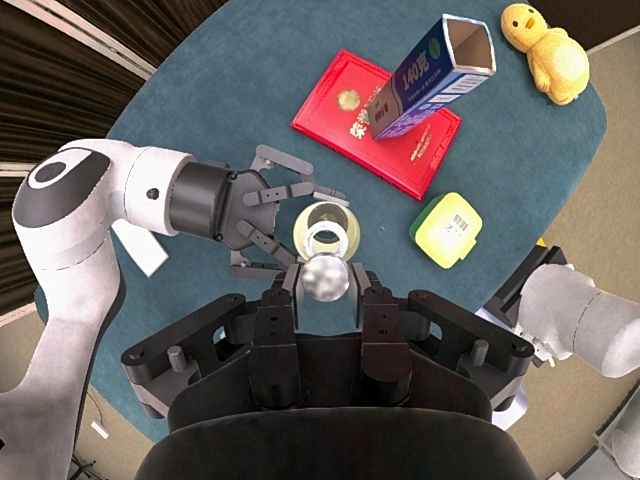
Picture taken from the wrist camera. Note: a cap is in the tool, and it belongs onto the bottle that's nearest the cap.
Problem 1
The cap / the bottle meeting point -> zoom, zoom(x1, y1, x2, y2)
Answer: zoom(280, 200, 410, 330)
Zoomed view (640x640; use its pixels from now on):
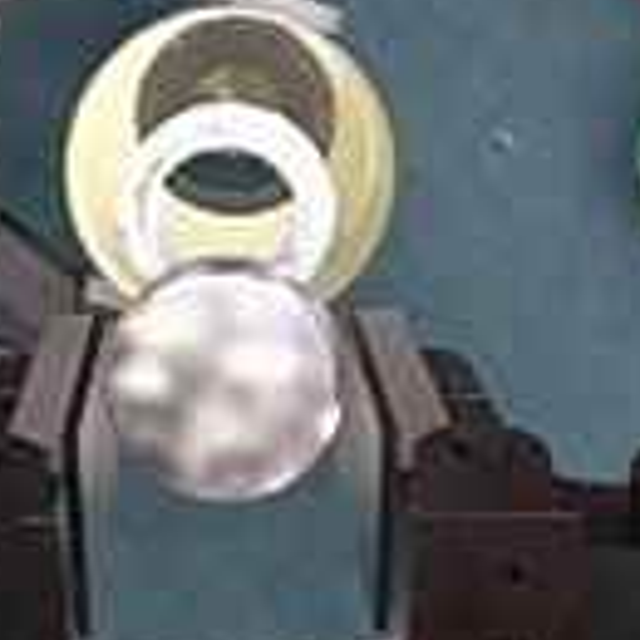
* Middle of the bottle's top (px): (225, 223)
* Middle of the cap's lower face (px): (226, 371)
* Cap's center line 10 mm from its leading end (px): (226, 380)
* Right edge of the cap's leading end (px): (342, 371)
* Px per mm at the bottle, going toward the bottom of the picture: 7.0
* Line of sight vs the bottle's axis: 9.3°
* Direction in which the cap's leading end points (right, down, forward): [0.02, 0.02, 1.00]
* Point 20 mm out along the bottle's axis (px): (224, 248)
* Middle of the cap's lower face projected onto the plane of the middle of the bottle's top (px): (227, 311)
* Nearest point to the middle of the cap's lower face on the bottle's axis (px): (223, 267)
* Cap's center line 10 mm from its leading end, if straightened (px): (225, 394)
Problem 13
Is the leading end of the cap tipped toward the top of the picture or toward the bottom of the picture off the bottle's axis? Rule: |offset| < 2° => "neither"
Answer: Down
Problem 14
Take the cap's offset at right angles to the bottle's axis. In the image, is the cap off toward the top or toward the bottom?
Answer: Bottom
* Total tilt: 9.2°
